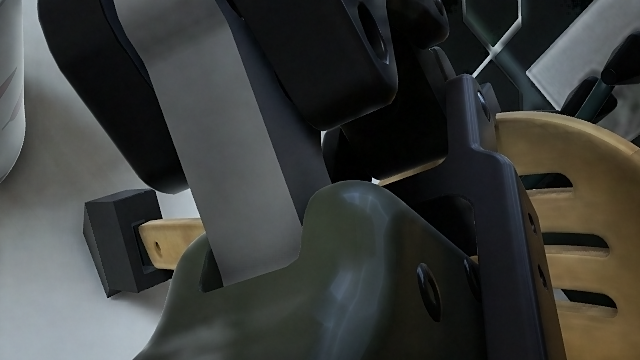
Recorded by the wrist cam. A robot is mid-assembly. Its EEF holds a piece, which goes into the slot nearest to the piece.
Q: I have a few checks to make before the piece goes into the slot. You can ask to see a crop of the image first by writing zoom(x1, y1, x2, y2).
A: zoom(110, 180, 240, 310)
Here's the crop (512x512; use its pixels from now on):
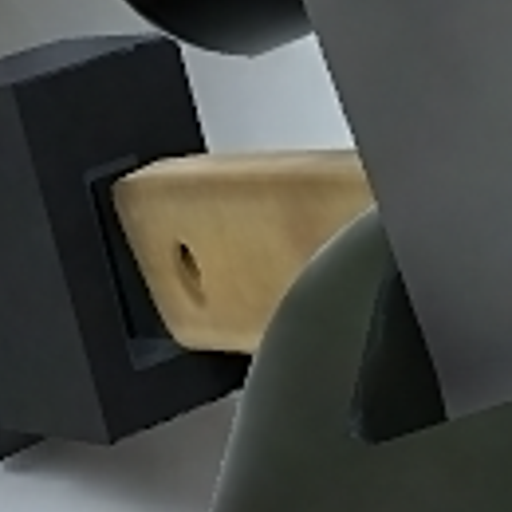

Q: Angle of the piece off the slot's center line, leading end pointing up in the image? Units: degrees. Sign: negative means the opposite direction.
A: -0.9

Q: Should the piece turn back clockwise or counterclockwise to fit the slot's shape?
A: clockwise

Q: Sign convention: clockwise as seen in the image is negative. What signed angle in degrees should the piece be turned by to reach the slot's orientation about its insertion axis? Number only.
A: -7.0

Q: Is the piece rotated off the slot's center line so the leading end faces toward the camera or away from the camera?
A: Away

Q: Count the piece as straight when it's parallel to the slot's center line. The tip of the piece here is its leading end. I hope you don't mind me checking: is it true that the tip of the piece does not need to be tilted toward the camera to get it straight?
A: No

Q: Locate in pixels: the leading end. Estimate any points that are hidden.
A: (158, 256)

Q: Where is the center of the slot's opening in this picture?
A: (134, 262)

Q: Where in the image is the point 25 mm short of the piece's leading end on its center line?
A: (220, 256)

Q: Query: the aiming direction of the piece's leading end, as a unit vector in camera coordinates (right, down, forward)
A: [-0.52, 0.08, 0.85]

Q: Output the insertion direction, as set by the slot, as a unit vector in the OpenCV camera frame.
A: [-0.68, 0.04, 0.73]

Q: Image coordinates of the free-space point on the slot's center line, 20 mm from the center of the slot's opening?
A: (208, 267)

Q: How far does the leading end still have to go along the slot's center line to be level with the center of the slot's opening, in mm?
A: 6.0 mm

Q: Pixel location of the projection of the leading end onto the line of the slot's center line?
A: (156, 264)

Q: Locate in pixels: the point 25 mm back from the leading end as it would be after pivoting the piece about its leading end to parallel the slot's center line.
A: (254, 262)

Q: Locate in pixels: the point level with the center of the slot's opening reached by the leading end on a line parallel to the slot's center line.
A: (137, 255)
